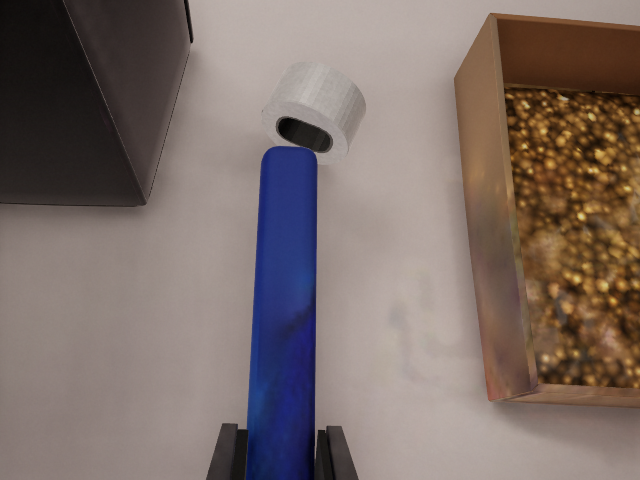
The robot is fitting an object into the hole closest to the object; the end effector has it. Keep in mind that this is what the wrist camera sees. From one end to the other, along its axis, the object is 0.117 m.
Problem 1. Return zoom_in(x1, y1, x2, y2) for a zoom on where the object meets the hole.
zoom_in(100, 10, 430, 340)
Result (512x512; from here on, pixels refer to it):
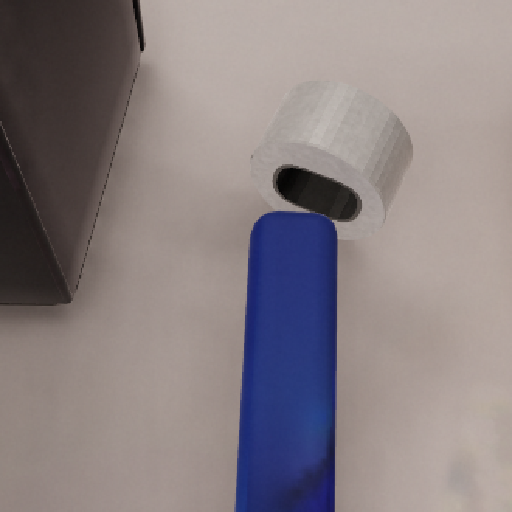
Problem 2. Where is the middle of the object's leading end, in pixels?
(294, 217)
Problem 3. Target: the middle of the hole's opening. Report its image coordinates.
(316, 194)
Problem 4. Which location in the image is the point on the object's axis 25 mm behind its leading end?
(290, 322)
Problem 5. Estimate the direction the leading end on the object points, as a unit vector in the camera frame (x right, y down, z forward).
[0.01, -0.93, 0.36]
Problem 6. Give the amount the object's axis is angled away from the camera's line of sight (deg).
59.4
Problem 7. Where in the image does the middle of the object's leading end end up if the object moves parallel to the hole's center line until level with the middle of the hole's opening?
(310, 184)
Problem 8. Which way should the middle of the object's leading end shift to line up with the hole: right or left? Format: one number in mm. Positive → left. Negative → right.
-2.1
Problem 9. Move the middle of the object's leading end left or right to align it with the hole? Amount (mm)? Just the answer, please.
2.1 mm right
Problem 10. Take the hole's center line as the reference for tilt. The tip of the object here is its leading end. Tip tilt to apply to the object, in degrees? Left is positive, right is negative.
-21.4°
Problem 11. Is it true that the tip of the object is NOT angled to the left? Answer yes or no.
no
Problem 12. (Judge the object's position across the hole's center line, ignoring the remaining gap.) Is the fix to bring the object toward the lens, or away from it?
Away from the lens, 2.3 mm.
